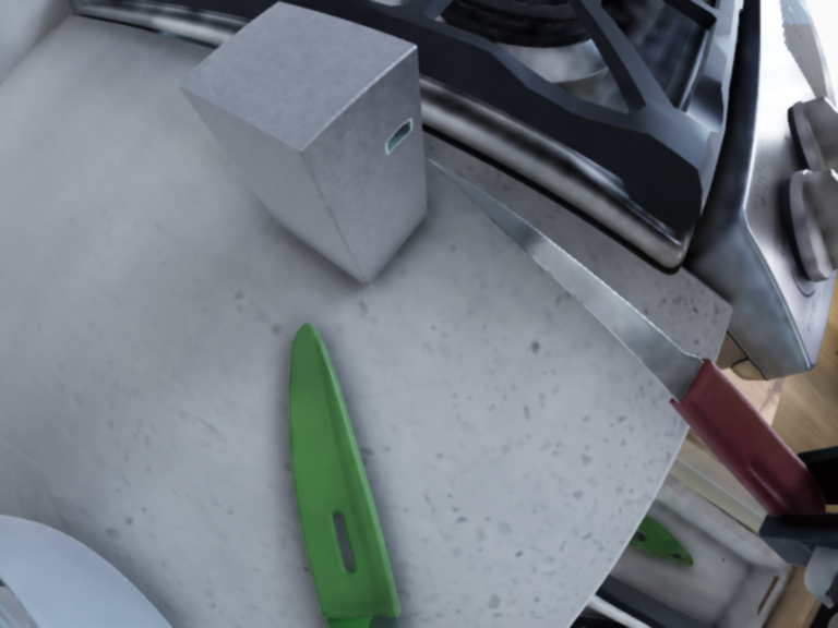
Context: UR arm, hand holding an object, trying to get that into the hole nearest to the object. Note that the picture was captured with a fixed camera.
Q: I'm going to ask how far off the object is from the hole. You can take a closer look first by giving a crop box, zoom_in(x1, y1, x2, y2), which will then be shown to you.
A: zoom_in(300, 40, 540, 280)
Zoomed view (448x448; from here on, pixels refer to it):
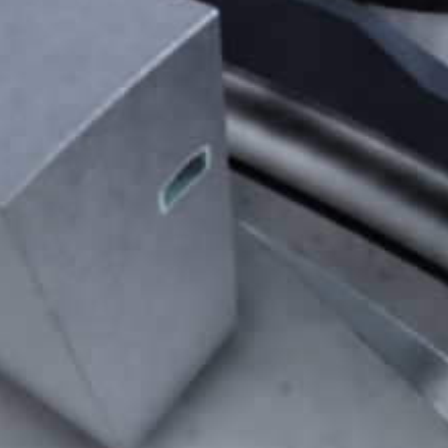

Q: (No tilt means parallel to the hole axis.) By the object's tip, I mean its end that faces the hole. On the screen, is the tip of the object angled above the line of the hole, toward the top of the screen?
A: Yes

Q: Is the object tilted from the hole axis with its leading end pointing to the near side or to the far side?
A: Near side

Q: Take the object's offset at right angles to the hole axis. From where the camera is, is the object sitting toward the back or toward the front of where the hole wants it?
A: front

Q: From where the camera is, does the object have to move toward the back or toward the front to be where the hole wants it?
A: back
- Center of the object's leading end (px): [236, 221]
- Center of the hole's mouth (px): [185, 177]
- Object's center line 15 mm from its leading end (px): [338, 296]
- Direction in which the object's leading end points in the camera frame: [-0.76, -0.64, 0.09]
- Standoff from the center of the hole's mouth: 0.0124 m
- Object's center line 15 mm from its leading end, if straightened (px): [345, 284]
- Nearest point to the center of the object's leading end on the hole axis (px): [262, 219]
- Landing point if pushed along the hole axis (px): [154, 176]
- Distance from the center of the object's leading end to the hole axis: 0.0076 m
